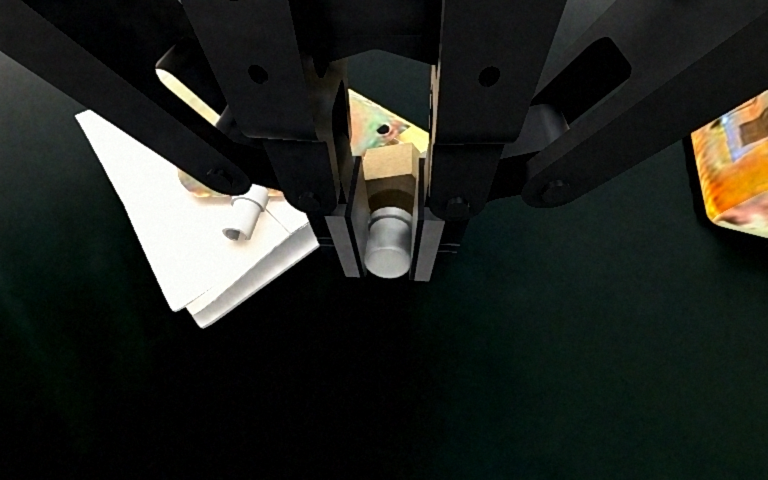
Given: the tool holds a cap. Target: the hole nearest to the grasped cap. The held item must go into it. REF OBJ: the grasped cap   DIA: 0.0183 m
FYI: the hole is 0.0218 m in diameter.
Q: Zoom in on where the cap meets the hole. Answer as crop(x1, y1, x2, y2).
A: crop(340, 130, 480, 270)
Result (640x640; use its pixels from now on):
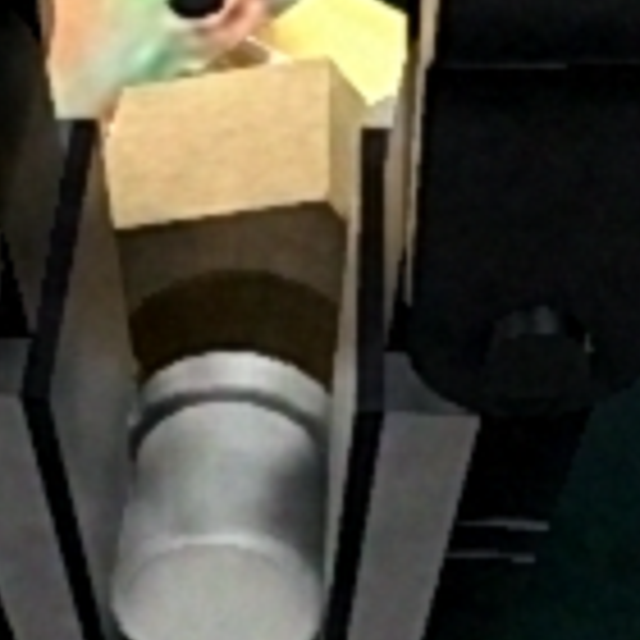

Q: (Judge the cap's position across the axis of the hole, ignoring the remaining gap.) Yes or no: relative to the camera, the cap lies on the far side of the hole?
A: Yes

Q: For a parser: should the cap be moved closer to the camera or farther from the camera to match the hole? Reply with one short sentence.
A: It should be moved closer to the camera.

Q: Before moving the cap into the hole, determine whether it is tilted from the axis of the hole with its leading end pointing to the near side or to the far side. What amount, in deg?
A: Near side, 1°
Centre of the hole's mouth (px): (240, 387)
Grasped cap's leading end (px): (234, 442)
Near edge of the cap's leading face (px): (243, 349)
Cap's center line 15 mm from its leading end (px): (221, 572)
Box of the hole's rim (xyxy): [106, 269, 377, 491]
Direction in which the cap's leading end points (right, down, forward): [0.09, -0.66, 0.75]

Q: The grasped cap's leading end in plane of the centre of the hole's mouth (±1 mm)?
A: No
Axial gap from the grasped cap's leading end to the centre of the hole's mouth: 2.9 mm
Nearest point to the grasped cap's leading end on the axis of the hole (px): (238, 408)
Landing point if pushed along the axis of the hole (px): (236, 421)
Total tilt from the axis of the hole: 1°
